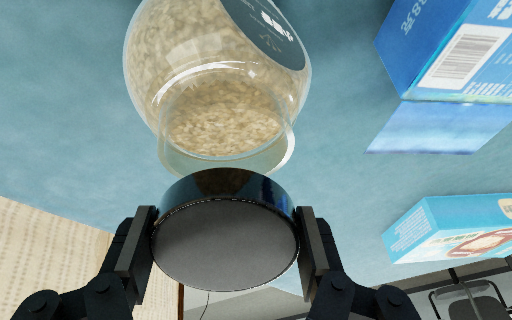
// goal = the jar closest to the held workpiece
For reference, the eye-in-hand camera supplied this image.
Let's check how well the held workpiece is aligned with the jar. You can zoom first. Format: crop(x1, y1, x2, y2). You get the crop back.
crop(90, 20, 350, 280)
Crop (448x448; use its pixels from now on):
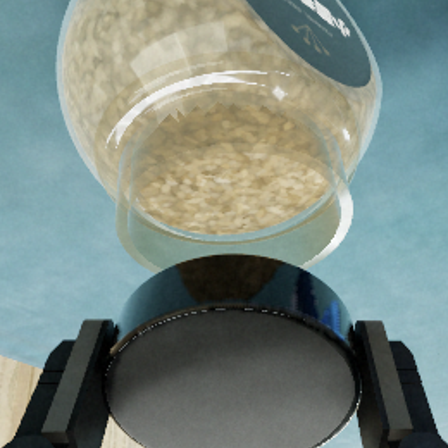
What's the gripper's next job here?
Swing the held workpiece's back end 5° to the right and 18° away from the viewer, pivoting on its leading end. Move the held workpiece 2.7 mm to the right and 28.1 mm toward the viewer. Then push it straight on.
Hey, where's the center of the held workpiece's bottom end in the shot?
[236, 344]
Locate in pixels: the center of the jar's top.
[237, 227]
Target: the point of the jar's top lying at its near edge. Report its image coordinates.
[231, 141]
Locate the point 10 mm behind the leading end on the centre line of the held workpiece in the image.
[235, 372]
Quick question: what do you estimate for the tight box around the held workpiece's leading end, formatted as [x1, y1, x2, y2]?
[115, 252, 353, 416]
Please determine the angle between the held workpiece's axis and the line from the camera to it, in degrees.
47
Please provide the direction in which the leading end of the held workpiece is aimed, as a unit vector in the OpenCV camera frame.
[-0.04, -0.60, 0.80]
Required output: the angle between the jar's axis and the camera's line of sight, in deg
53
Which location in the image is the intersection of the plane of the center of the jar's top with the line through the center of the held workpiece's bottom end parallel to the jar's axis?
[232, 284]
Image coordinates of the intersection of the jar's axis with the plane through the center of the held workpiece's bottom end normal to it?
[242, 294]
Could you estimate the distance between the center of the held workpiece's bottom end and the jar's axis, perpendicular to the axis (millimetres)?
28.2
